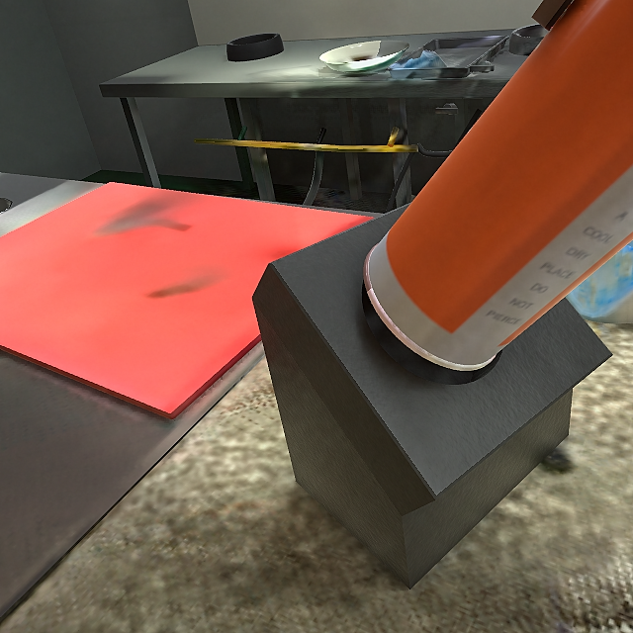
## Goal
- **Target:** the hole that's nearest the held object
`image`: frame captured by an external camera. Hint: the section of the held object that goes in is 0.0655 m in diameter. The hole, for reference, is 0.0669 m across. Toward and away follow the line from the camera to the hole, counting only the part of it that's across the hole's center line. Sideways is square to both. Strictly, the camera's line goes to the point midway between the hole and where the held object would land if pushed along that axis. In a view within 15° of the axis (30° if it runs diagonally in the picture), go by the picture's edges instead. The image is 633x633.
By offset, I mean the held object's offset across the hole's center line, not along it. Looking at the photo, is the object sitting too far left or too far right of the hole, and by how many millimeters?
Too far left, 3.3 mm

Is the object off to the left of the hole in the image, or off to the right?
It's off to the left.

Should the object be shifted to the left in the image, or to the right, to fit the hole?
It should be shifted to the right.

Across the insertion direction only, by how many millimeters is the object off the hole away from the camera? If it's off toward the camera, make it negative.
-5.5 mm

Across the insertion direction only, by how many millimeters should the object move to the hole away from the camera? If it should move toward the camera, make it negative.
+5.5 mm

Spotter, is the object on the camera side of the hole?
Yes

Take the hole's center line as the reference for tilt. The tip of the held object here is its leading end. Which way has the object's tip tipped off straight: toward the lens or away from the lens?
Toward the lens, by 13.7°.

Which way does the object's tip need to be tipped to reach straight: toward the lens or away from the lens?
Away from the lens, by 13.7°.
